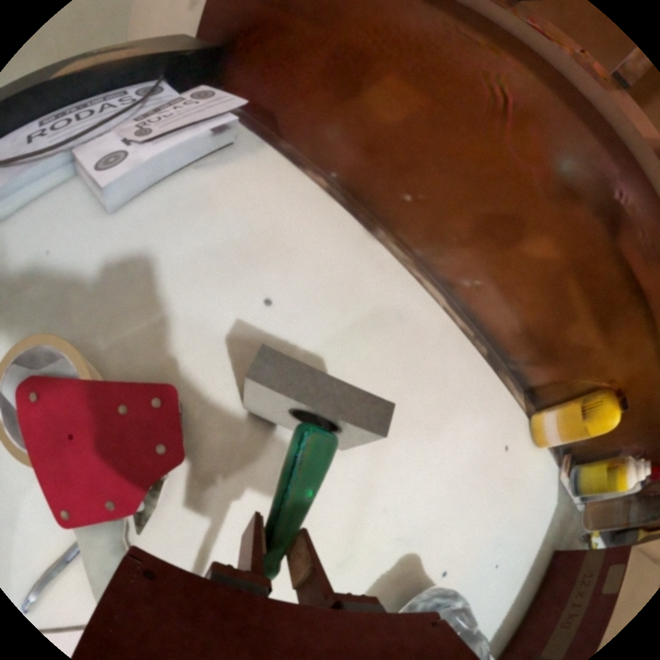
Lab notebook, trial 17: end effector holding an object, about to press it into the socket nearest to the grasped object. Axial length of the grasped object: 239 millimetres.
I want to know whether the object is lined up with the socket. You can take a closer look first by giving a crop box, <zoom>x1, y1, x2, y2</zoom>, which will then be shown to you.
<zoom>200, 370, 440, 610</zoom>
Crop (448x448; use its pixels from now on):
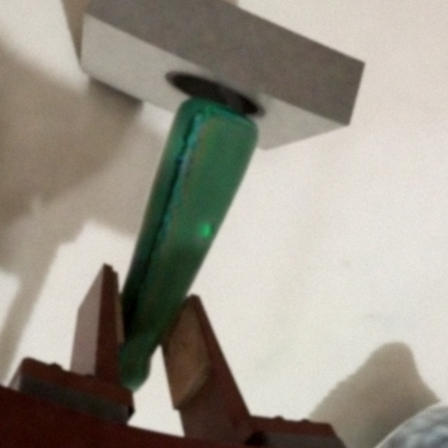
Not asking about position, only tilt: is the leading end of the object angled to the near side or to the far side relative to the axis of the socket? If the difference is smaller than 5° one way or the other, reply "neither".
neither
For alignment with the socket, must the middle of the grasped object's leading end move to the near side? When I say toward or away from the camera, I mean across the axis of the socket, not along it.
no
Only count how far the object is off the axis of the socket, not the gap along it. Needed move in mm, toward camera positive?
-8 mm
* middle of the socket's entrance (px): x=215, y=95
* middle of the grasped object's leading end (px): x=222, y=112
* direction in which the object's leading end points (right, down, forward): [0.32, -0.78, 0.54]
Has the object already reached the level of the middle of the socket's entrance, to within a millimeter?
no
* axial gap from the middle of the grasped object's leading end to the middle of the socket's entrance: 7 mm
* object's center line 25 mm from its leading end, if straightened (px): x=198, y=176
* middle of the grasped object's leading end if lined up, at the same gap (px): x=208, y=112
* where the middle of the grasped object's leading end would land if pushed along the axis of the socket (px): x=229, y=94
